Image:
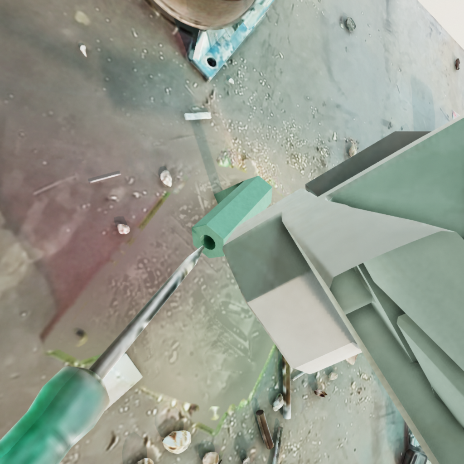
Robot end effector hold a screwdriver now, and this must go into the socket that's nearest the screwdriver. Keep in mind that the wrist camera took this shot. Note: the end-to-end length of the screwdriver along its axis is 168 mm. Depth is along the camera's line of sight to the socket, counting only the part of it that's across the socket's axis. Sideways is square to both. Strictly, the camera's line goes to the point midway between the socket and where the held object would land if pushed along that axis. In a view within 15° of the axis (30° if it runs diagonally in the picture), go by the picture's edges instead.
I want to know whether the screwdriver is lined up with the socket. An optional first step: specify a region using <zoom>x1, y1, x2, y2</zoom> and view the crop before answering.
<zoom>150, 180, 250, 280</zoom>
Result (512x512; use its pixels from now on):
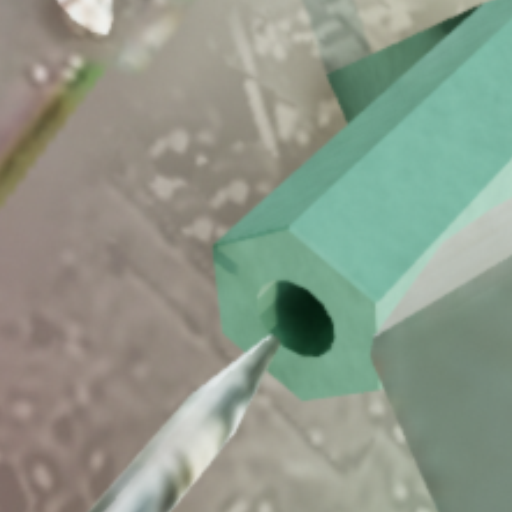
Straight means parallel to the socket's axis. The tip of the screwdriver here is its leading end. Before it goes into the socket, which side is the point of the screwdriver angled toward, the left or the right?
It's angled toward the left.
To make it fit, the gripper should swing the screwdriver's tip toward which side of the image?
Right
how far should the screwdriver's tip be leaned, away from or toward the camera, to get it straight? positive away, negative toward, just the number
-13°
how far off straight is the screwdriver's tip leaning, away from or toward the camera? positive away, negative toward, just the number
+13°
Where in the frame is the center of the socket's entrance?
[295, 319]
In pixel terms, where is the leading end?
[272, 342]
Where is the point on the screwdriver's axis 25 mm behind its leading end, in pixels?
[156, 480]
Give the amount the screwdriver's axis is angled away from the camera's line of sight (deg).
39 deg
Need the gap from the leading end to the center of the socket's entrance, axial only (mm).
4.0 mm
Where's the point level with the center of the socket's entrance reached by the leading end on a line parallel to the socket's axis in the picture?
[294, 320]
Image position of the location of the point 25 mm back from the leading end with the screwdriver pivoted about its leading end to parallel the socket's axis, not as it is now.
[118, 498]
